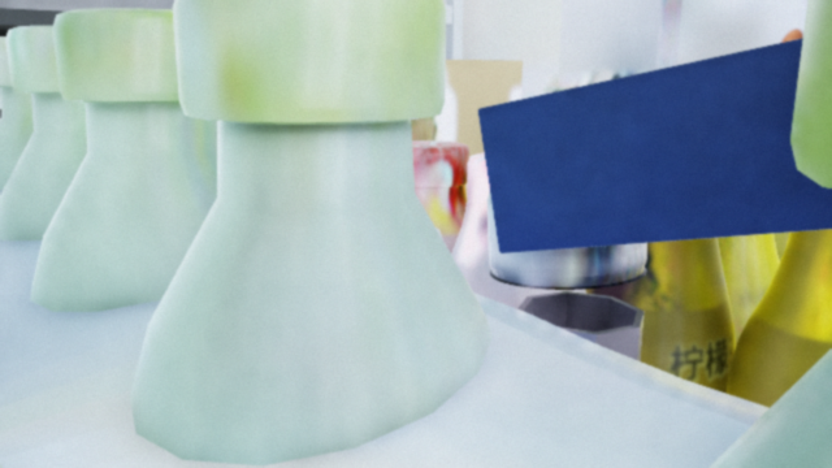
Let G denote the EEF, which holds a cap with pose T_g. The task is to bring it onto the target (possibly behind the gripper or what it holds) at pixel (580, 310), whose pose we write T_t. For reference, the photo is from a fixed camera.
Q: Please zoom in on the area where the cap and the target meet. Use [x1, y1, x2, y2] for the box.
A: [360, 160, 630, 430]
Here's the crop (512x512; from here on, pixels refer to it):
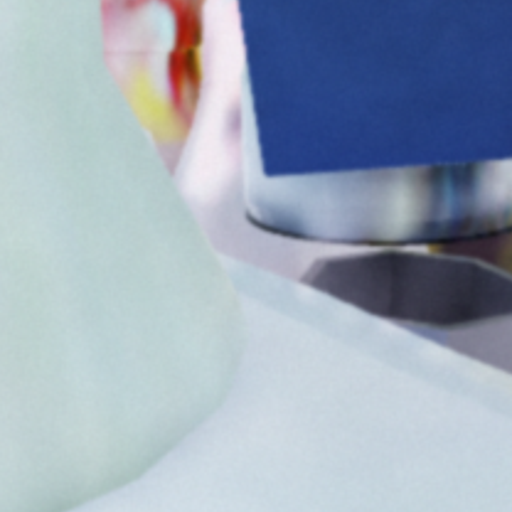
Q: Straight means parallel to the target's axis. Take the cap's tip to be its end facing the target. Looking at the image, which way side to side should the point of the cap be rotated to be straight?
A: Left
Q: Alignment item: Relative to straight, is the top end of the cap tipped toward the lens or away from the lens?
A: The top end is tipped 2° away from the lens.
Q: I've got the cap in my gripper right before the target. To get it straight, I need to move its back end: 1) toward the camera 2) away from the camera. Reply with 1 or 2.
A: 1
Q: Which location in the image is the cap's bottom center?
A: (390,208)
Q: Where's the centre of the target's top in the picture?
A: (416,285)
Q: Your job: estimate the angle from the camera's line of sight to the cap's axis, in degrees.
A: 77 degrees
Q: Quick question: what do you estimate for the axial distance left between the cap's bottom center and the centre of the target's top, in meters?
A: 0.0082 m
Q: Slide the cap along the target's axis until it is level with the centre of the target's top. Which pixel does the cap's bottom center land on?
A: (386,278)
